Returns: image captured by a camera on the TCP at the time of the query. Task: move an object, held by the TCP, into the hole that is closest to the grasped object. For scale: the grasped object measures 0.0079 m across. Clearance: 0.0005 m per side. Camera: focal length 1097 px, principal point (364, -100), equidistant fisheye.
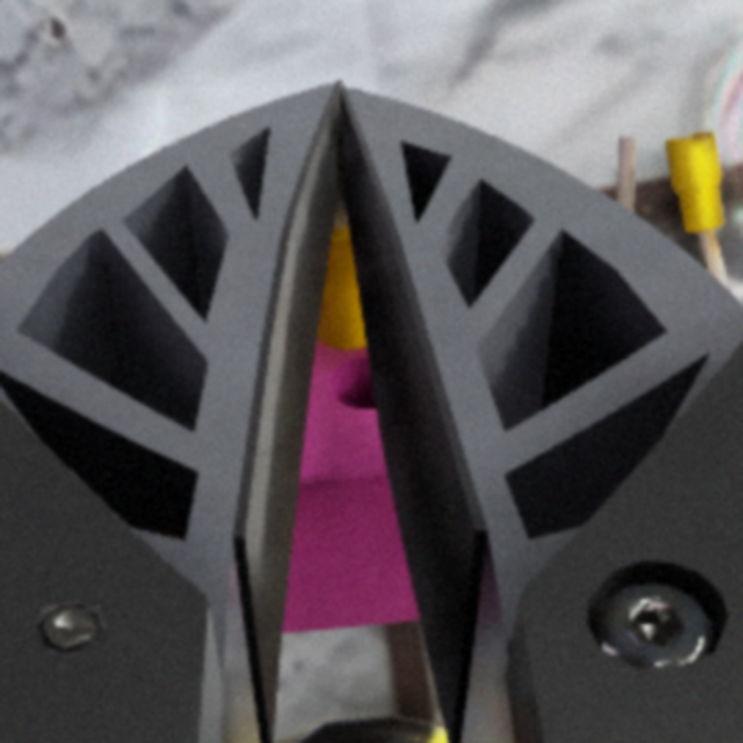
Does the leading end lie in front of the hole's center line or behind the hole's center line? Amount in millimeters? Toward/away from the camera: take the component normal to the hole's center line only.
behind, 8.8 mm

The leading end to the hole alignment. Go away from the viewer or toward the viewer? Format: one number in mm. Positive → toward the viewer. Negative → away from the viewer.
8.8
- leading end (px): (347, 330)
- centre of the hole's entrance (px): (368, 382)
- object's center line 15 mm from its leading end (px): (341, 228)
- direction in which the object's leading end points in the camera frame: [0.04, 0.96, 0.29]
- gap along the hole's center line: 0.8 mm
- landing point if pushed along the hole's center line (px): (347, 335)
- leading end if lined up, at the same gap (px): (367, 377)
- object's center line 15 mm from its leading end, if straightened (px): (342, 228)
